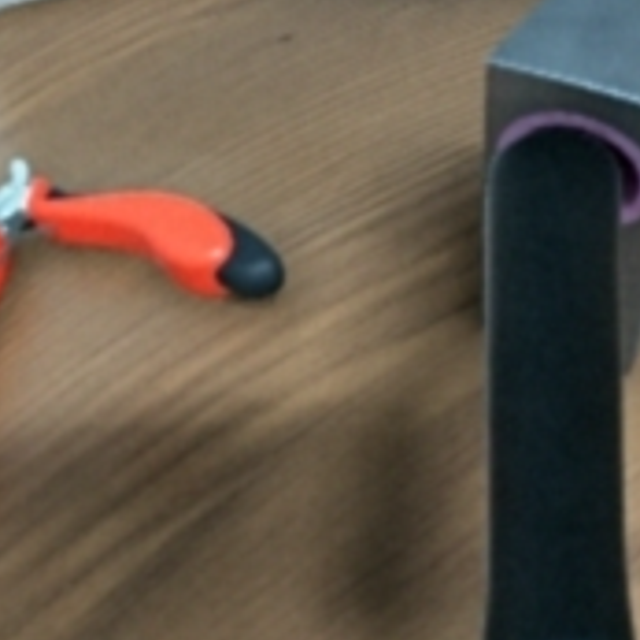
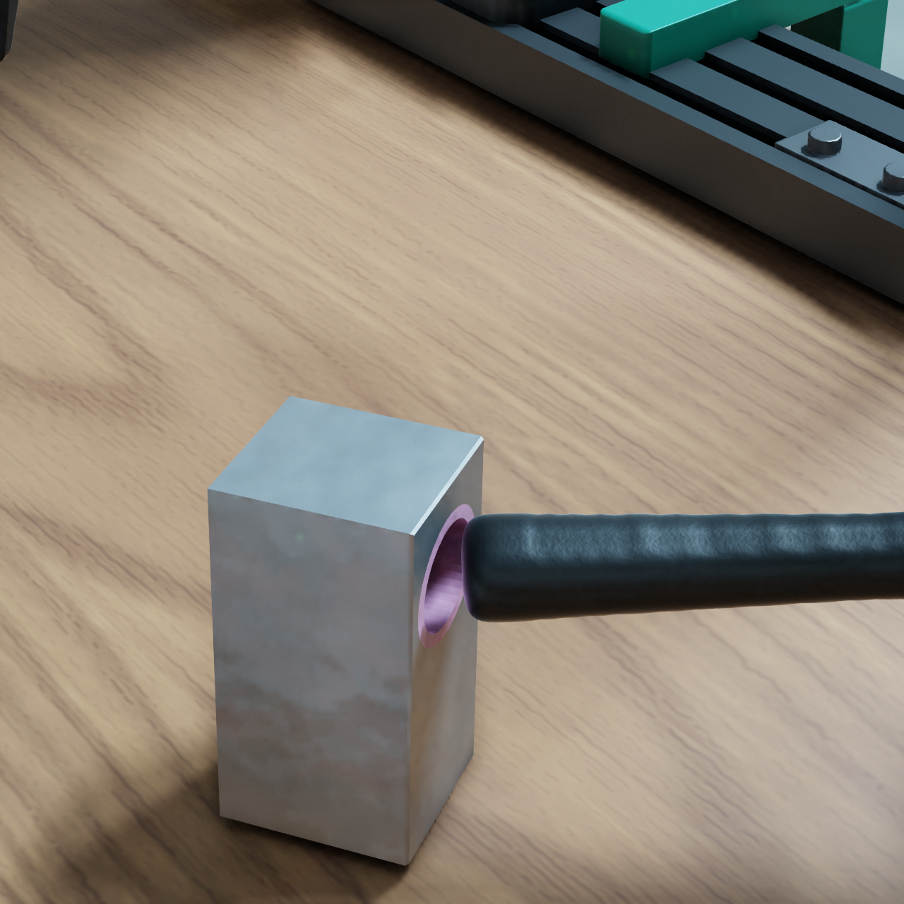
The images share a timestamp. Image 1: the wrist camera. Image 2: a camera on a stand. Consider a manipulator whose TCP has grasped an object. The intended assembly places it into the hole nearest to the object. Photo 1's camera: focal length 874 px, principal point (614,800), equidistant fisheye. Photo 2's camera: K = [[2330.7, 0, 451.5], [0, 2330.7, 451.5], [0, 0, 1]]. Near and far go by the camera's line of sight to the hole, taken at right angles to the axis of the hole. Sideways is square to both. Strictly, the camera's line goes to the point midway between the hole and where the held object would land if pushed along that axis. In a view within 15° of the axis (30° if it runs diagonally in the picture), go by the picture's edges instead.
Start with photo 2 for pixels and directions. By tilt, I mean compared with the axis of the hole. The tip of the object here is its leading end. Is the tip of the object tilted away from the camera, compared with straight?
No
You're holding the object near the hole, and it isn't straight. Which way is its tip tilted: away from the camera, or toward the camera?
toward
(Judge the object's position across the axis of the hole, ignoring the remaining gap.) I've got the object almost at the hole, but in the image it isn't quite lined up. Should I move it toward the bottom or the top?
bottom
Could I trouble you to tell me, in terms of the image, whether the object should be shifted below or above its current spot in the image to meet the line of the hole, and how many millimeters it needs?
Below, 1.7 mm
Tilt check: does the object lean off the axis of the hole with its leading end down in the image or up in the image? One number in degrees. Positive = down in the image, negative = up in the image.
14.5
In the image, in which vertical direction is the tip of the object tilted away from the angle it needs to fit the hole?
Down
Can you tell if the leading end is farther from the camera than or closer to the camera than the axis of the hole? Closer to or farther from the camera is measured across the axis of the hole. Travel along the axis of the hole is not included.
closer
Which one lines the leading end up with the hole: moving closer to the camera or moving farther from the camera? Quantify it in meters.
farther, 0.0044 m
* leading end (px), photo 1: (554,160)
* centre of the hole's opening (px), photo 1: (575,171)
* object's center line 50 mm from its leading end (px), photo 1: (553,416)
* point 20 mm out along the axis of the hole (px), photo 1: (524,250)
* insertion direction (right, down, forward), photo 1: [0.34, -0.92, 0.18]
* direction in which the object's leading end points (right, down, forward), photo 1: [-0.03, -0.98, 0.18]
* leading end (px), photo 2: (461,568)
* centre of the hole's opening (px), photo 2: (447,575)
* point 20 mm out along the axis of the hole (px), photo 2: (563,602)
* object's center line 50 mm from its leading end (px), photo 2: (770,559)
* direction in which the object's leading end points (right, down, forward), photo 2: [-1.00, 0.03, 0.00]
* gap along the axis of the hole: 0.0034 m
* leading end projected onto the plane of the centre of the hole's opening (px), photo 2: (442,564)
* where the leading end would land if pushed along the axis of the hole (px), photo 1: (562,148)
